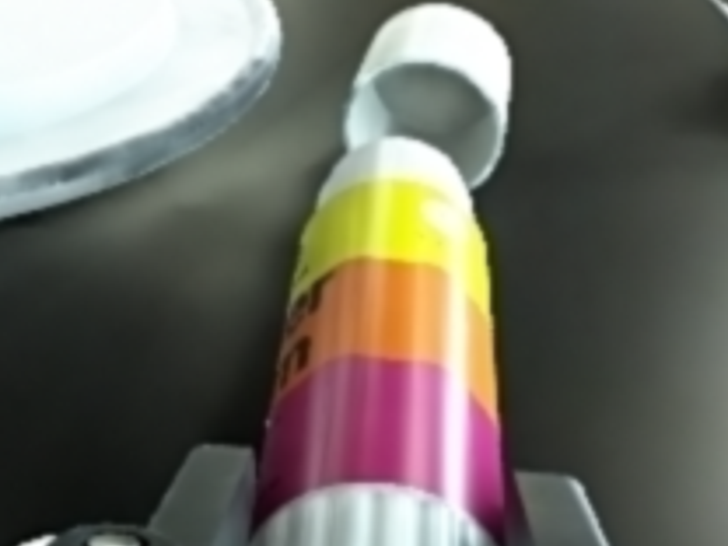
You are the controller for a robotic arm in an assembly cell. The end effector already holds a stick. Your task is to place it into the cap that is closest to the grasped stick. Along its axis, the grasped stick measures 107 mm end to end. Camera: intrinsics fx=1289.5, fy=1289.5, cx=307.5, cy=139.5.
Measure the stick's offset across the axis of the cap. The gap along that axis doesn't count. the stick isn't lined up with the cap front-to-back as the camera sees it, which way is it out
back, away from the camera
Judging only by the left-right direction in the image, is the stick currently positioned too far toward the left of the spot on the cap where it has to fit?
Yes
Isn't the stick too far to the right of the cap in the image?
No
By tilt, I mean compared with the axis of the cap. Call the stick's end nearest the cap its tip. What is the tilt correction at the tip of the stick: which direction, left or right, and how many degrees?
Right, 6°
